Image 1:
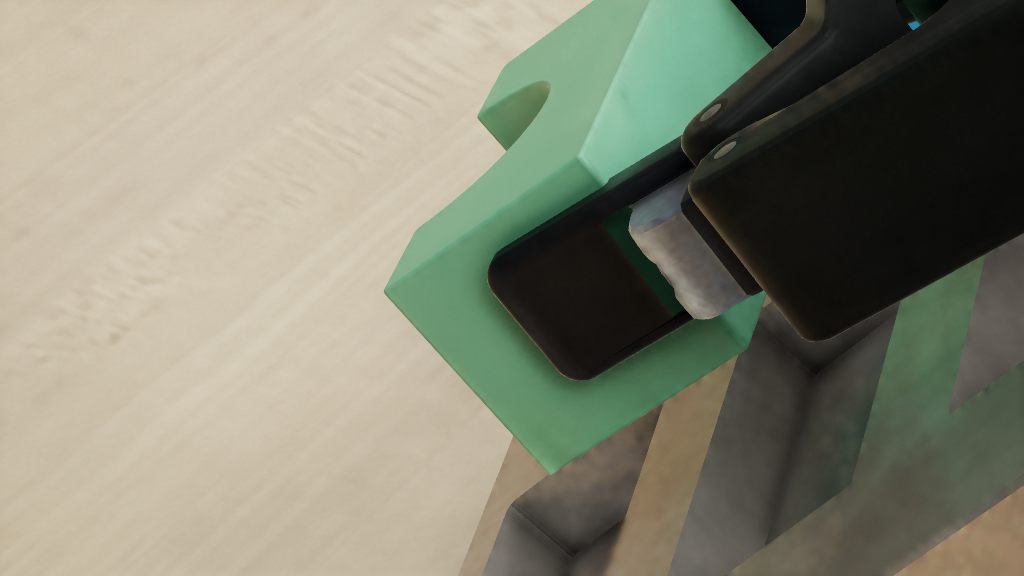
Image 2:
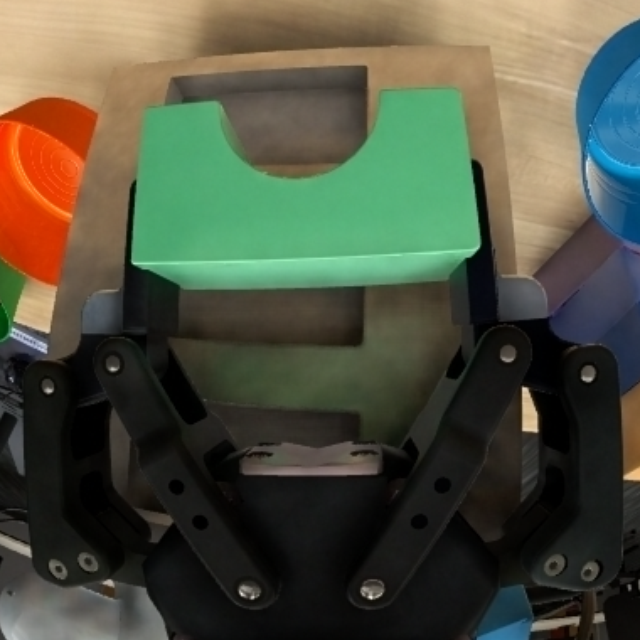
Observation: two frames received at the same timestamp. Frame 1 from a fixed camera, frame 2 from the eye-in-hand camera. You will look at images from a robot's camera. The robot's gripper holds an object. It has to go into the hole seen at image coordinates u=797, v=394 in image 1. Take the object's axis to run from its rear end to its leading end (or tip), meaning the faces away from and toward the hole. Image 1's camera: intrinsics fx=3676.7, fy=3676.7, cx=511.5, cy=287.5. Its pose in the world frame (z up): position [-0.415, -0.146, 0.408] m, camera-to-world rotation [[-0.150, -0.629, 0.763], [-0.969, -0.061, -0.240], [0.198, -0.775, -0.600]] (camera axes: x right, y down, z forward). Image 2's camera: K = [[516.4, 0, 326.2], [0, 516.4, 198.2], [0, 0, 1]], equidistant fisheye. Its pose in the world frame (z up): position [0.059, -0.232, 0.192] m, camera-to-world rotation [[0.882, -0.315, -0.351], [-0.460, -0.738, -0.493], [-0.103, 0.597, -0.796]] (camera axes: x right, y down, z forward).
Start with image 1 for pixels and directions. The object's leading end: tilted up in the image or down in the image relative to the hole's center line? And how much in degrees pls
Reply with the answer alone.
Down, 6.4°
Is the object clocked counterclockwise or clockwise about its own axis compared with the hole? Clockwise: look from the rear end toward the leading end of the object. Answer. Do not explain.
Counterclockwise
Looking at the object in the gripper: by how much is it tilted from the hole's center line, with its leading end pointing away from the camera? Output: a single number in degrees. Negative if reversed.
+0.4
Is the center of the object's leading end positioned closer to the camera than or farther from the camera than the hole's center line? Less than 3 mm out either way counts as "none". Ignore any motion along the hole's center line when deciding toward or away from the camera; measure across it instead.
Farther
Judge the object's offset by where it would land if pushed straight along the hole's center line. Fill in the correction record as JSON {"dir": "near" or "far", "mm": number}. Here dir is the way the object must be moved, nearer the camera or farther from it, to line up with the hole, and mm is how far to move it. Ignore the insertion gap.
{"dir": "near", "mm": 27.7}
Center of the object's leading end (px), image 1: (699, 289)
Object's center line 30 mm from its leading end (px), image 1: (570, 144)
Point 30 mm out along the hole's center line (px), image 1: (646, 260)
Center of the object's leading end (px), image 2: (313, 220)
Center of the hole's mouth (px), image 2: (239, 277)
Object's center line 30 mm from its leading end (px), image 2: (300, 184)
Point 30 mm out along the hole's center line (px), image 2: (206, 245)
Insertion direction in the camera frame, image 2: [0.13, 0.40, 0.91]
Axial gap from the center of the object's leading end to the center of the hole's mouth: 13.6 mm
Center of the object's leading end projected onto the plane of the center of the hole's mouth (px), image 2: (320, 236)
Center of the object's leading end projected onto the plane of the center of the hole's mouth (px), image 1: (763, 346)
